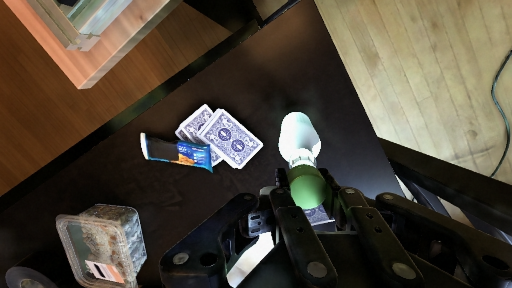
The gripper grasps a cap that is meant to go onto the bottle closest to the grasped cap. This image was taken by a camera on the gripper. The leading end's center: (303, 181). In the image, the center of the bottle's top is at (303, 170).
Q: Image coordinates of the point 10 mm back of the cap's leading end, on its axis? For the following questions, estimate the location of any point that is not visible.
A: (305, 187)

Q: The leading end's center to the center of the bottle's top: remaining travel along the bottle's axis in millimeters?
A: 31.6 mm

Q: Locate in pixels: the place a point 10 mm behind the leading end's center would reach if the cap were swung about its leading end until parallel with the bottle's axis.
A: (304, 188)

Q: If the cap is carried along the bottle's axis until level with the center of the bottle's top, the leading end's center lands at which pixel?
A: (300, 163)

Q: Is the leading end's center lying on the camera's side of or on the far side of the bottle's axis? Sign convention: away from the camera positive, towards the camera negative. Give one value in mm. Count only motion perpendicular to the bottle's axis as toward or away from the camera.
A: -7.5

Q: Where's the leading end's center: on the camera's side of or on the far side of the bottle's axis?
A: camera's side

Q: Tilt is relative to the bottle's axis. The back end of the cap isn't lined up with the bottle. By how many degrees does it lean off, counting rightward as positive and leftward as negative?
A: +7°

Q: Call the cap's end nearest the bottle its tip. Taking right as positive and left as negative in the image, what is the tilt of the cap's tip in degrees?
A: -7°

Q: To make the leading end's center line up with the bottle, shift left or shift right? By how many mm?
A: 1.6 mm right

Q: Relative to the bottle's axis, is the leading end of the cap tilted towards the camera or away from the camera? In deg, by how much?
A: 1° away
